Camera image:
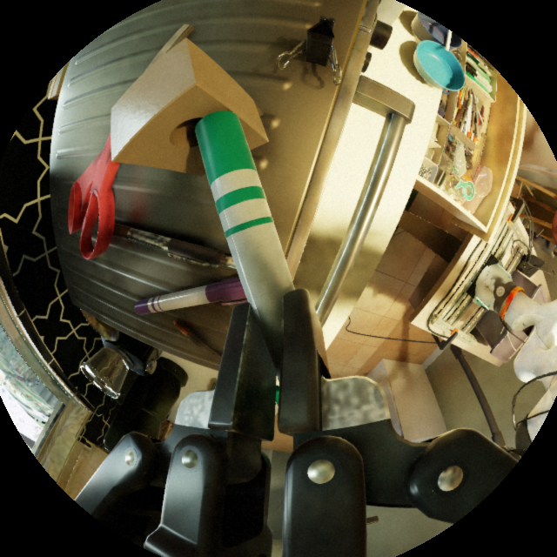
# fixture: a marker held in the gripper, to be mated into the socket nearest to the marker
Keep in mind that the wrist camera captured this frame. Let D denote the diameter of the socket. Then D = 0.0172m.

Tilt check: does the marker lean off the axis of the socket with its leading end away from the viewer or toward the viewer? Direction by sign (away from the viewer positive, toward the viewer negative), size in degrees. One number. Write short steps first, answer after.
Leading end at (216, 124)
50 mm back along its center line: (263, 270)
If it were straight, that would be at (260, 271)
The difference has a component of 0.3 px toward the viewer
At about 0.46 px/mm, that's 0.3 / 0.46 = 0.7 mm
Its back end leans asin(0.7 / 50) = 1° that way, so its leading end points away from the viewer
Answer: 1
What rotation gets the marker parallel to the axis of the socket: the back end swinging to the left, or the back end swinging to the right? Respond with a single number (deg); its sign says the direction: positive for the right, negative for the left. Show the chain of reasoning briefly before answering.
Leading end at (216, 124)
50 mm back along its center line: (263, 270)
If it were straight, that would be at (260, 271)
The difference has a component of 2.2 px to the right
At about 3.45 px/mm, that's 2.2 / 3.45 = 0.6 mm
Its back end leans asin(0.6 / 50) = 1° that way, so its leading end points to the left
Answer: -1
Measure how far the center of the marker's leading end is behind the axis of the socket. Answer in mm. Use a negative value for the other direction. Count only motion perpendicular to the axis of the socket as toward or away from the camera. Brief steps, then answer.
Leading end at (216, 124), socket at (195, 133)
Gap along the axis ≈ 0.3 mm
Pushed straight in, it lands at (216, 123)
Its miss has a component of 3.3 px toward the viewer
Scale that way ≈ 1.61 px/mm
Offset = 3.3 / 1.61 = 2.0 mm
Answer: -2.0
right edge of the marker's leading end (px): (238, 118)
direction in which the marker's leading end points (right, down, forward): [-0.31, -0.94, -0.16]
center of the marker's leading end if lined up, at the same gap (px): (195, 134)
